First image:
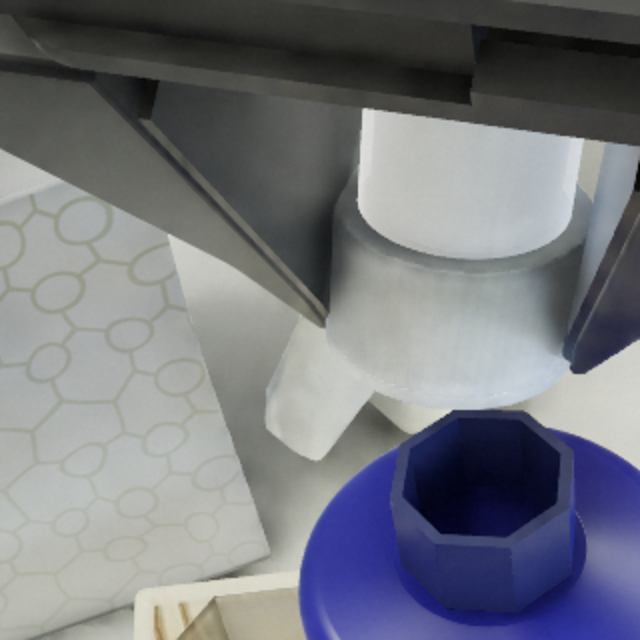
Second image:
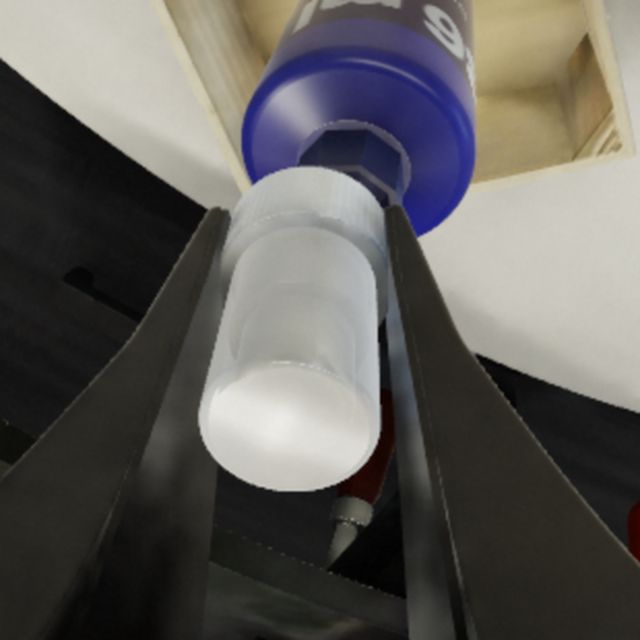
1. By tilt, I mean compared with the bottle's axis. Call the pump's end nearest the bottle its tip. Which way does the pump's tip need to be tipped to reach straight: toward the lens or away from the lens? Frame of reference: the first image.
Away from the lens, by 9°.
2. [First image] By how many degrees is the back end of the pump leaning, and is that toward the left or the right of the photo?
10°, toward the right.
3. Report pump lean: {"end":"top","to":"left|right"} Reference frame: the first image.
{"end":"top","to":"right"}
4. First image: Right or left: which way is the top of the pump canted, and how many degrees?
Right, 10 degrees
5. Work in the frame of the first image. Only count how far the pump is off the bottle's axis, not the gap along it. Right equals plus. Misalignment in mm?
-1.9 mm
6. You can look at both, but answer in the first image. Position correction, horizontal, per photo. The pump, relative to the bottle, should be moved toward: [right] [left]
Right
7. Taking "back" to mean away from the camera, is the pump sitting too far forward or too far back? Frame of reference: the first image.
too far back
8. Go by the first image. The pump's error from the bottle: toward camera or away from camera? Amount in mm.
Away from camera, 6.7 mm.
